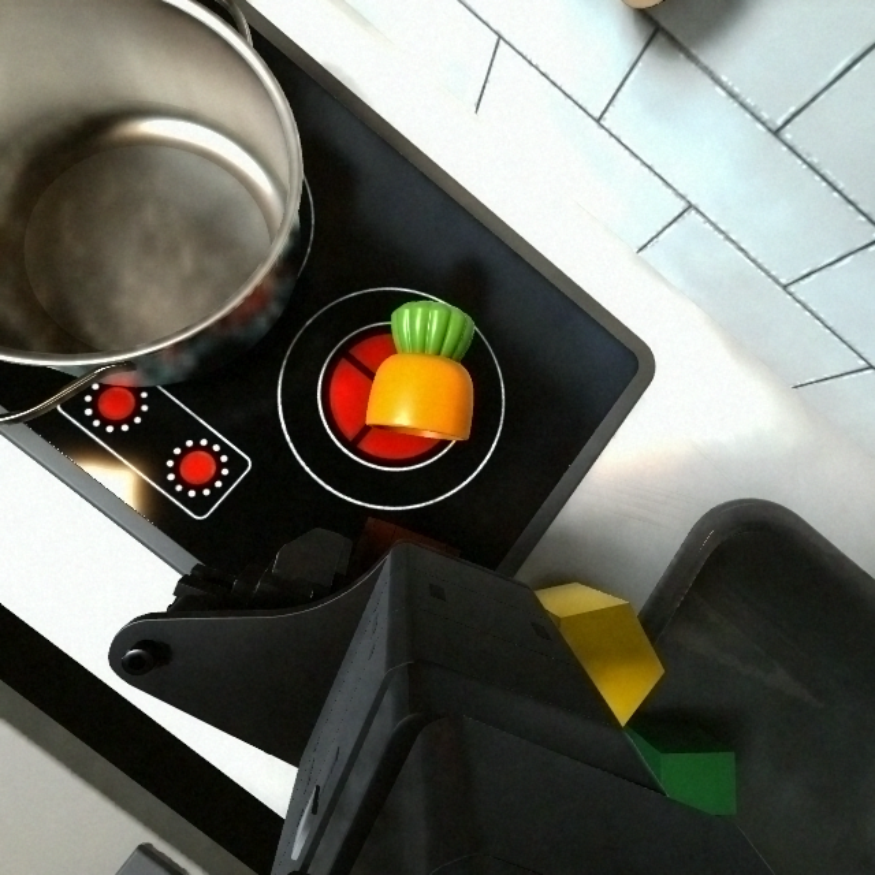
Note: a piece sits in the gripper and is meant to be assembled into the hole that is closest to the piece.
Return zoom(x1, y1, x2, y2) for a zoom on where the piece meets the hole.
zoom(300, 340, 550, 590)
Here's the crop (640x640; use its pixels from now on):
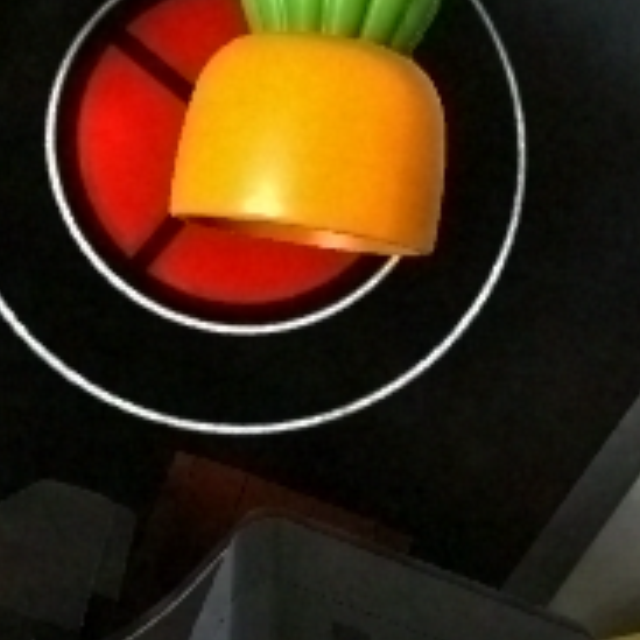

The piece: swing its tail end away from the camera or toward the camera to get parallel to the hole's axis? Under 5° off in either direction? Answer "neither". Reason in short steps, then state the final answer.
If it were straight, the piece would be seen about 98° from end-on
It's seen about 88° from end-on
Its tail end leans 98 - 88 = 10° toward the camera, so its leading end points away from the camera
Final answer: away
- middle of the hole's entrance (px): (301, 235)
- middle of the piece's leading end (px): (296, 493)
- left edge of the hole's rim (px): (182, 218)
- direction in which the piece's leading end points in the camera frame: [0.35, -0.91, 0.24]
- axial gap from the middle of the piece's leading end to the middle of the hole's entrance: 33.4 mm
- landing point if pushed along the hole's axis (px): (335, 233)
